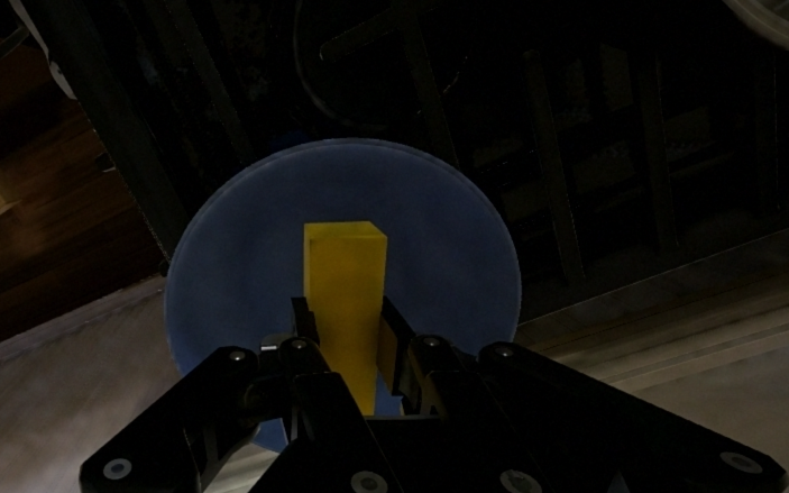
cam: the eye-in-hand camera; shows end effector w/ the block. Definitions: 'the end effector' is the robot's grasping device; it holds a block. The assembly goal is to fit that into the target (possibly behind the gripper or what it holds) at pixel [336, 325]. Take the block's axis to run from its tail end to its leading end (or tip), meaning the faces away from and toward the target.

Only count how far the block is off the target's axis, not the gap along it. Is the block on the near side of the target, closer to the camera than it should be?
Yes

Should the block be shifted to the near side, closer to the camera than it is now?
No
